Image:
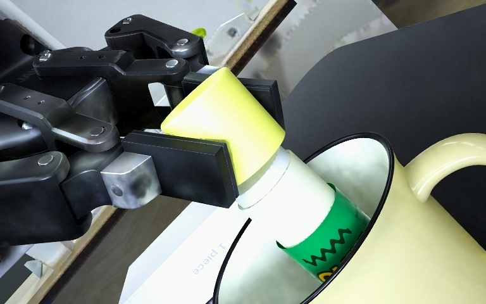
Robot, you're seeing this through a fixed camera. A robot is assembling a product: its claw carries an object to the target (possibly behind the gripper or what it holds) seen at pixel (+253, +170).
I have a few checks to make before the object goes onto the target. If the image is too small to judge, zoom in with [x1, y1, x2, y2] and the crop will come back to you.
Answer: [140, 60, 340, 260]
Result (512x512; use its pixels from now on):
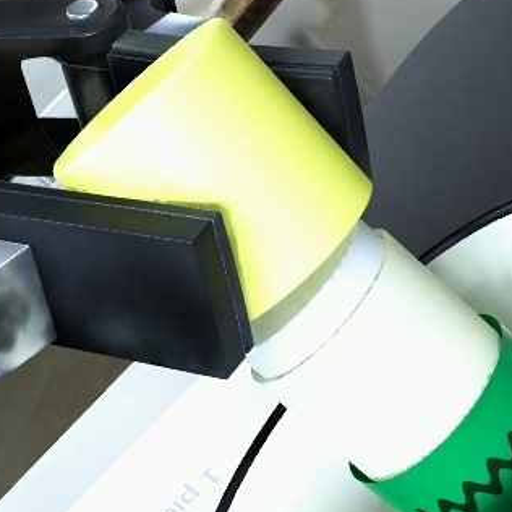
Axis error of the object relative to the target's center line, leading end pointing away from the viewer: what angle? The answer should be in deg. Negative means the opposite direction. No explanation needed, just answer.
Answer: -1
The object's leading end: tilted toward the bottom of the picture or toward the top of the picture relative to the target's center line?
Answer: down
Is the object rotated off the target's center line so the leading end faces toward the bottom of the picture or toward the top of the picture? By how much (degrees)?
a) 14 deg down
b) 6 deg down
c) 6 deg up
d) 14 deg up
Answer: b
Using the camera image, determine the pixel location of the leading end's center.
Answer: [286, 257]
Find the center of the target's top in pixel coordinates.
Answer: [292, 281]
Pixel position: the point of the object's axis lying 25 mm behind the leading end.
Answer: [159, 119]
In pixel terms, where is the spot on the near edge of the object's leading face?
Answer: [309, 276]
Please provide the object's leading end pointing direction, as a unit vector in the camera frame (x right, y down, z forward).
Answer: [0.66, 0.72, 0.22]
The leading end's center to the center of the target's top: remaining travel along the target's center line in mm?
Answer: 3 mm
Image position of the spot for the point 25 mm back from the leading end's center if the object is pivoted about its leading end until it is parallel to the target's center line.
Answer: [145, 134]
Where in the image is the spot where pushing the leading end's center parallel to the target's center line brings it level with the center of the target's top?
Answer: [304, 272]
